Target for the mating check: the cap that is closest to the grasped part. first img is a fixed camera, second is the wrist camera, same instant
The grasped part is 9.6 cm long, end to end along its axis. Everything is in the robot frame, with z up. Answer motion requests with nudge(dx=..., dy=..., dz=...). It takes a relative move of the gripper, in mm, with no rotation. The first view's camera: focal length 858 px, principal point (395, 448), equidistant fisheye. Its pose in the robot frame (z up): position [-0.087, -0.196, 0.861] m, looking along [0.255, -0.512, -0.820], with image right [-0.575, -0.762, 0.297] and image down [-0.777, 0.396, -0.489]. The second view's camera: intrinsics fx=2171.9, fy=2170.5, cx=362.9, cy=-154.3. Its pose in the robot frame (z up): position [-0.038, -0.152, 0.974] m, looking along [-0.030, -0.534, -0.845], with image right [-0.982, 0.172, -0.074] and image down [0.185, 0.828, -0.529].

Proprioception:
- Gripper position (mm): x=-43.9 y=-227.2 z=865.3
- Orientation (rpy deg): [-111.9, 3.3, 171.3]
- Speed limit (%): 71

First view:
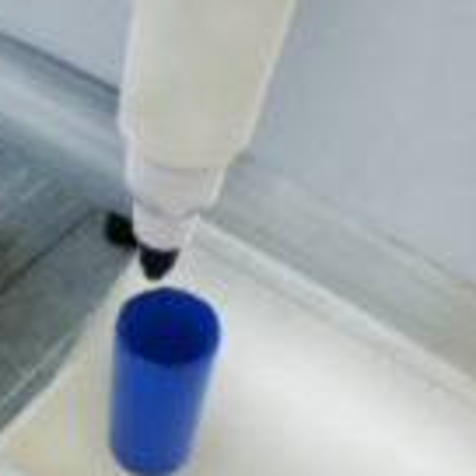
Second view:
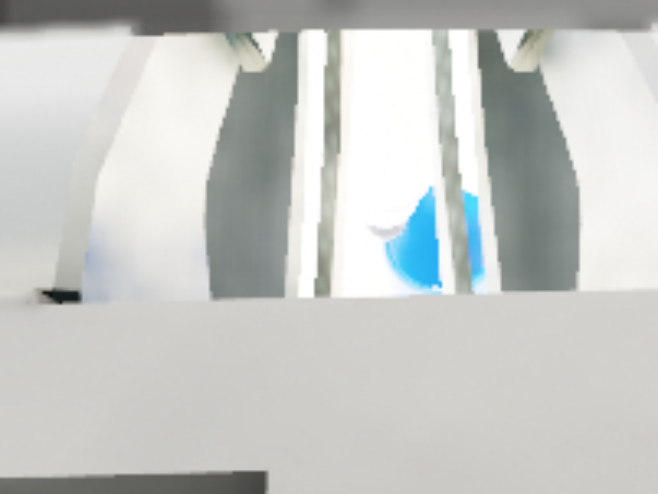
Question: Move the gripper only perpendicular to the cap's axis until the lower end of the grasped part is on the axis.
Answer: nudge(dx=-4.7, dy=0.7, dz=0.0)
